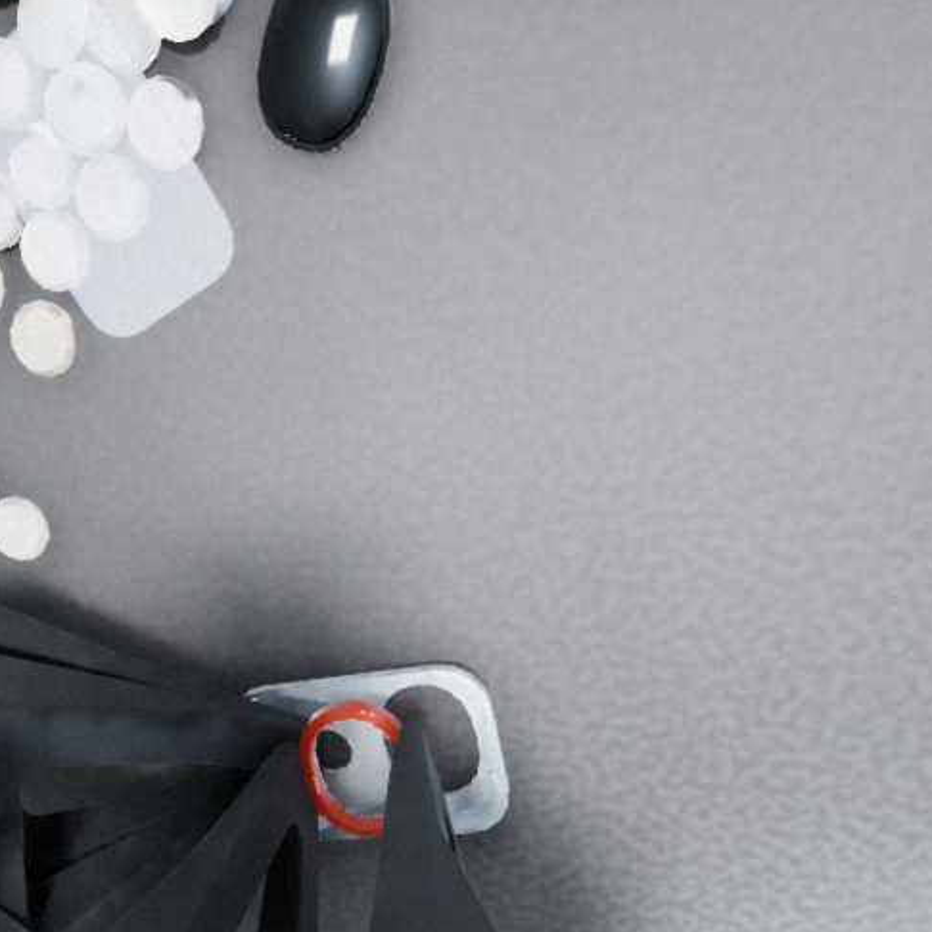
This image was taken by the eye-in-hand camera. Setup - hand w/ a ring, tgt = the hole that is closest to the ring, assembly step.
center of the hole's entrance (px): (364, 760)
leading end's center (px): (361, 764)
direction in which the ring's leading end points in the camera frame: [0.21, -0.36, 0.91]
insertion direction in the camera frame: [0.26, -0.35, 0.90]
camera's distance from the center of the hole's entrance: 16.3 cm
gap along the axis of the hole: 4.7 mm
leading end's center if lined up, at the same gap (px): (360, 773)
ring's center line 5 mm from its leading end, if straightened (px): (356, 778)
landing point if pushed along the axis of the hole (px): (366, 751)
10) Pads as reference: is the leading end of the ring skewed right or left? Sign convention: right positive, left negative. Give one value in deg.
0
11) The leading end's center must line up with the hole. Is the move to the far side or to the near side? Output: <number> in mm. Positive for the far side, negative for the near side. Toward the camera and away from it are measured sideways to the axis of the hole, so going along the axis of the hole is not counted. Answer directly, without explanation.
2.2
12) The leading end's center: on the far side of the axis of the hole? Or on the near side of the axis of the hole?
near side
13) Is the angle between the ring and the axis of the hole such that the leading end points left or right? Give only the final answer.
left
